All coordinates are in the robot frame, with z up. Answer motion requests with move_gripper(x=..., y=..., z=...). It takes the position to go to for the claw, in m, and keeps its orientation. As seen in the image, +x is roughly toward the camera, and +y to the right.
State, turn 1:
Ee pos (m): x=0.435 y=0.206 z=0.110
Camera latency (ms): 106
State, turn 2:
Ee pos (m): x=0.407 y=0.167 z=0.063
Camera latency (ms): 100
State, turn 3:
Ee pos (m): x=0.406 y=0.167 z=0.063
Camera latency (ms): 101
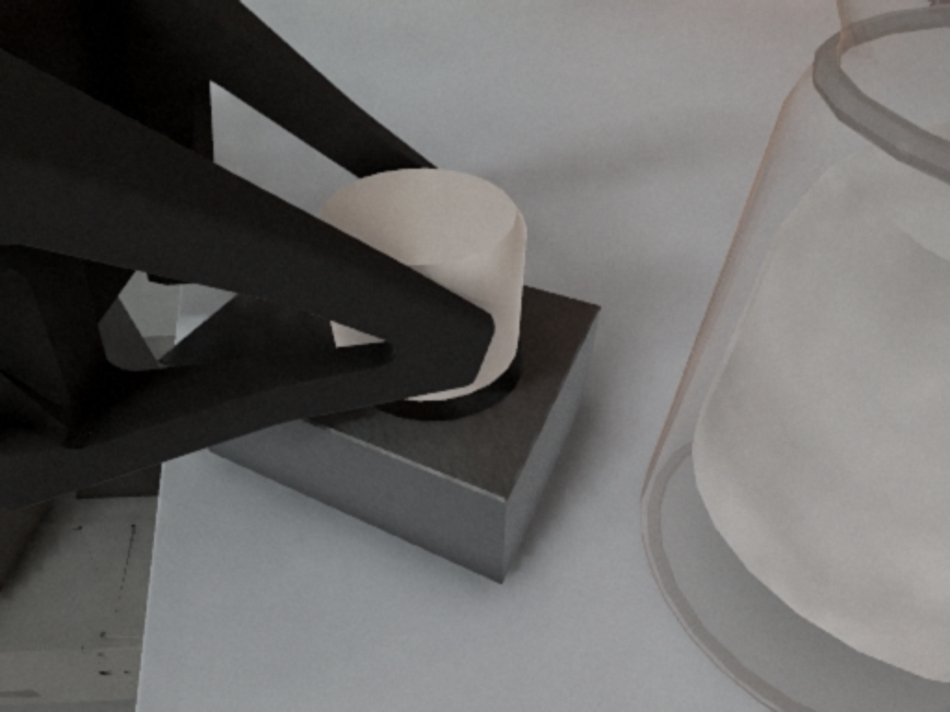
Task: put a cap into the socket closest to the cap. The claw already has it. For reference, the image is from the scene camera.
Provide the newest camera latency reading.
101 ms
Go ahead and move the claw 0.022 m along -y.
move_gripper(x=0.406, y=0.145, z=0.063)
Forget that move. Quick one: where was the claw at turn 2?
x=0.407 y=0.167 z=0.063
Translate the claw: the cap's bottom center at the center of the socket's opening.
move_gripper(x=0.397, y=0.168, z=0.049)
